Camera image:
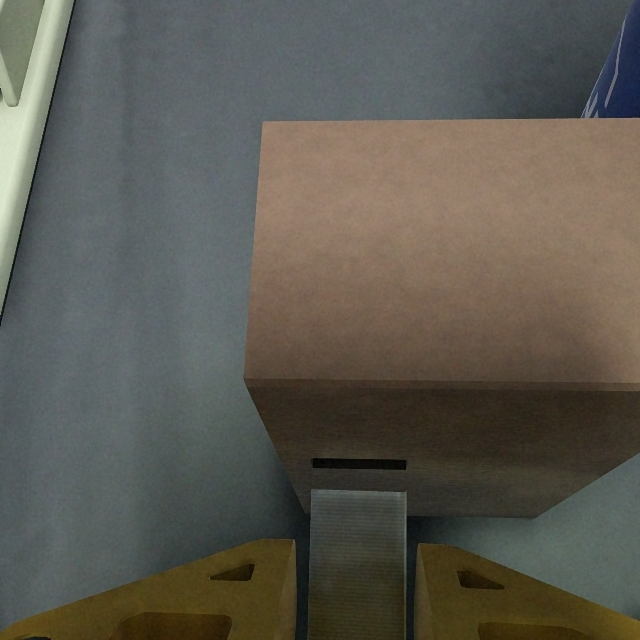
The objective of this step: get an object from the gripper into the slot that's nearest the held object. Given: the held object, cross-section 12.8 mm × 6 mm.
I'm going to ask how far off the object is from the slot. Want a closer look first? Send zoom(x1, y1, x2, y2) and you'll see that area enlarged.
zoom(270, 350, 560, 640)
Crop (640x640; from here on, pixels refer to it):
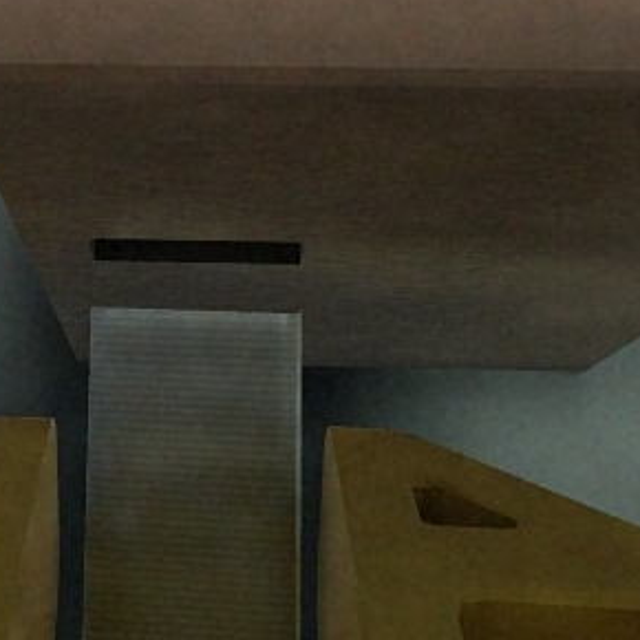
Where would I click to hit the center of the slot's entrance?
(196, 251)
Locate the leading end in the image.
(197, 309)
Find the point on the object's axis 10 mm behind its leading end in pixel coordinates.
(194, 474)
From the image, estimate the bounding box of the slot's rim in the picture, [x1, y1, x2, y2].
[87, 238, 306, 264]
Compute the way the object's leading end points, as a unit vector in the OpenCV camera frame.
[0.03, -0.98, 0.20]
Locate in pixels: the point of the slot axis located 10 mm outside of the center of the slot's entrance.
(195, 414)
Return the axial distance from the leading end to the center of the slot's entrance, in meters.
0.004
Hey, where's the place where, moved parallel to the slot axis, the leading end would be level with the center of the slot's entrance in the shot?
(197, 253)
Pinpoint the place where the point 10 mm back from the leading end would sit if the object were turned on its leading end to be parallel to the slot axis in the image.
(196, 475)
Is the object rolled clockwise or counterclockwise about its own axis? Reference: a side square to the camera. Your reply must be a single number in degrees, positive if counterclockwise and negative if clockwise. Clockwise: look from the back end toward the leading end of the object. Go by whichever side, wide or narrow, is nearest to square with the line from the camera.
+6.6
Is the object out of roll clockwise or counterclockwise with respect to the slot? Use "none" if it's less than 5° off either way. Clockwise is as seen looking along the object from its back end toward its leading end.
Counterclockwise
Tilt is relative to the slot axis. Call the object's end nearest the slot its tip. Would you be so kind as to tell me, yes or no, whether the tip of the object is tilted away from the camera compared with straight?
No
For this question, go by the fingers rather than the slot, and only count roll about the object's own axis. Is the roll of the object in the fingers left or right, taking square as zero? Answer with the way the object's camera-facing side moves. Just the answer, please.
Left
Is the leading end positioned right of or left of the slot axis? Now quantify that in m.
0.000 m
